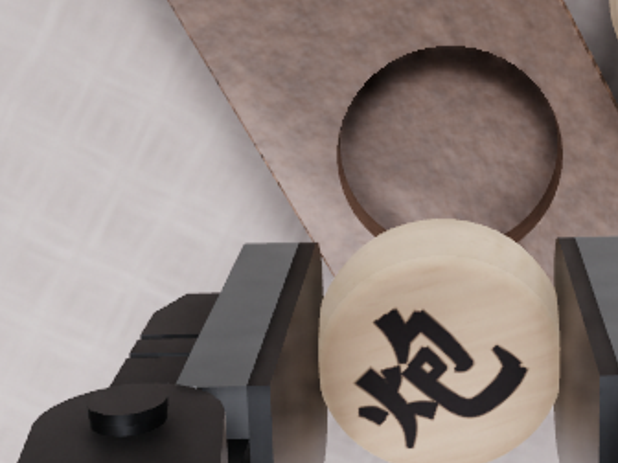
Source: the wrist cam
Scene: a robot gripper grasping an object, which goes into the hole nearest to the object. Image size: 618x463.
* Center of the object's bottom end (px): [441, 319]
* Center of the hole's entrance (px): [450, 157]
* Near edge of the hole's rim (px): [444, 45]
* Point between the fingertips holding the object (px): [439, 362]
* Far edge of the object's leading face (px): [448, 418]
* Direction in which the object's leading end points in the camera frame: [-0.09, -0.38, 0.92]
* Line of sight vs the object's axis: 28°
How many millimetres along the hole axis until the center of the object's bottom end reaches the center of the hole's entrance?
Hard to tell from nearly end-on: probably 26 to 43 mm. A look from the side would help.
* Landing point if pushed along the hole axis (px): [438, 239]
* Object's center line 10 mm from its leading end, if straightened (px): [442, 355]
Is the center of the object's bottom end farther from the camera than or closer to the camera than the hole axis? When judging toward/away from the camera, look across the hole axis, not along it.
Farther
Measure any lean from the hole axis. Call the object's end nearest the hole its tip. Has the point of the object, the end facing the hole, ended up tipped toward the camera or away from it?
Toward the camera
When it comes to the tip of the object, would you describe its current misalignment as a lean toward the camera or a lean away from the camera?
Toward
